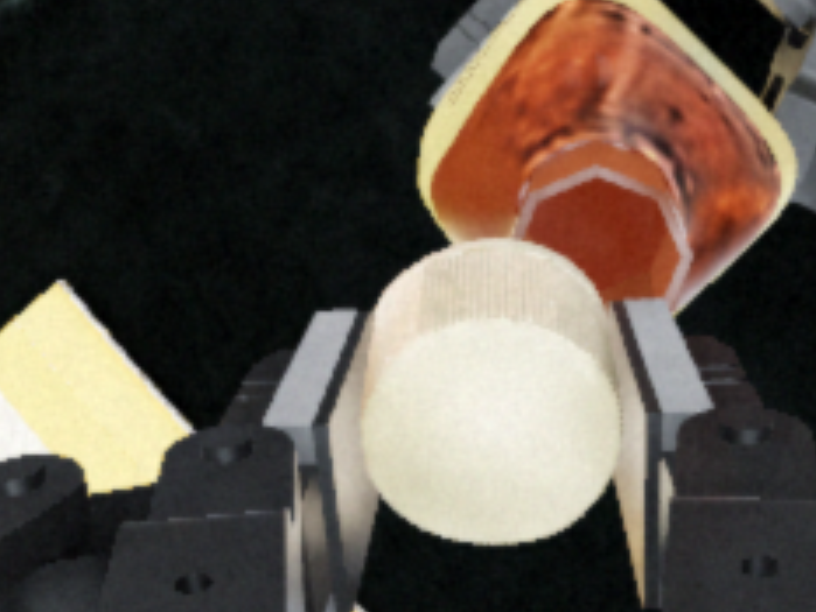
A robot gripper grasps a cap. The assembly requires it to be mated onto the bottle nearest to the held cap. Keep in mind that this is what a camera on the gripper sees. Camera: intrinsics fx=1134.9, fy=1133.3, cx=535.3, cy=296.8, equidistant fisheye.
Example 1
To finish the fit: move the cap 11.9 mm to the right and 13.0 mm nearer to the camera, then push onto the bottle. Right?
No. Swing the cap's tail end 6 degrees to the left and 4 degrees nearer to the camera, pivoting on its leading end. Then make that move, and guide it straight on.
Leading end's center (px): (490, 344)
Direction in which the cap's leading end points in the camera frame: [-0.03, -0.38, 0.93]
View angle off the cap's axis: 25 degrees
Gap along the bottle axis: 3.2 mm
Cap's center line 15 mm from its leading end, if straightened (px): (478, 386)
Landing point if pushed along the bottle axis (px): (493, 336)
